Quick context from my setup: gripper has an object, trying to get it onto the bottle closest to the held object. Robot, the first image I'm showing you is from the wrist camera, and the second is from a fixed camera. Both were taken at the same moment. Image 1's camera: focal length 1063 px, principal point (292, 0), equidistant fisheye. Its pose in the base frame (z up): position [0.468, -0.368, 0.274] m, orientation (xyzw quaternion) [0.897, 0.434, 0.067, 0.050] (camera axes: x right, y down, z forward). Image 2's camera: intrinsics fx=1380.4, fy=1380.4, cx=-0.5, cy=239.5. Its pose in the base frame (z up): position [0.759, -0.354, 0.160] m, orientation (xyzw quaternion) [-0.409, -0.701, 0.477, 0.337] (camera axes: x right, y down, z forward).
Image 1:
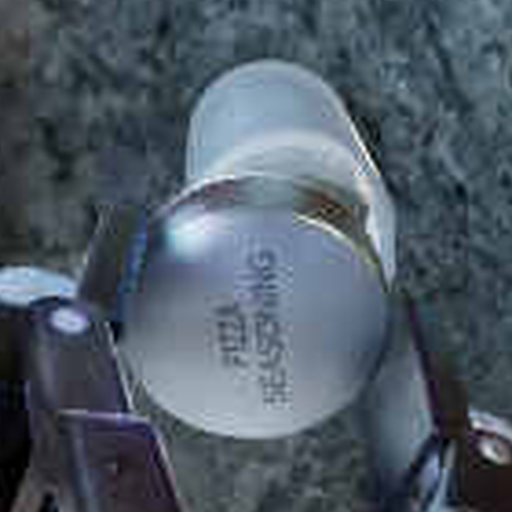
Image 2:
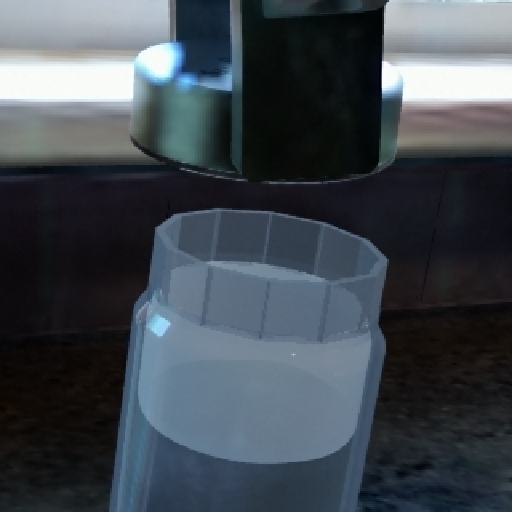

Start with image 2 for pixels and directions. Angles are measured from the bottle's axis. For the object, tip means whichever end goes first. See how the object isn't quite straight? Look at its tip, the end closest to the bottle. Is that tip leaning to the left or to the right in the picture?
Right

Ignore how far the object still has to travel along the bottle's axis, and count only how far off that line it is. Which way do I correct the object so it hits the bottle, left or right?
right

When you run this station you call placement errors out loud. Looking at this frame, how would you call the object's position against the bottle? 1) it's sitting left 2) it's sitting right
1

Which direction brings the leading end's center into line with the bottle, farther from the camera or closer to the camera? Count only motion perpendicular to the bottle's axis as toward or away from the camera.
Closer

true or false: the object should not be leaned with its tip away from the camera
true
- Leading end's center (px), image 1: (254, 291)
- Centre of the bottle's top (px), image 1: (295, 263)
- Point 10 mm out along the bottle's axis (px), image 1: (299, 285)
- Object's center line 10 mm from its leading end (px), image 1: (257, 319)
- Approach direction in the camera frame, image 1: [-0.08, -0.15, 0.99]
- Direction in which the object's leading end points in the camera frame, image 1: [-0.08, -0.21, 0.97]
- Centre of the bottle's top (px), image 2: (270, 244)
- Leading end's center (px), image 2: (260, 144)
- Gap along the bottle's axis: 15.1 mm
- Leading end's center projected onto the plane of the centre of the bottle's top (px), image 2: (247, 228)
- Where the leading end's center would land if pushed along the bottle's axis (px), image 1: (251, 258)
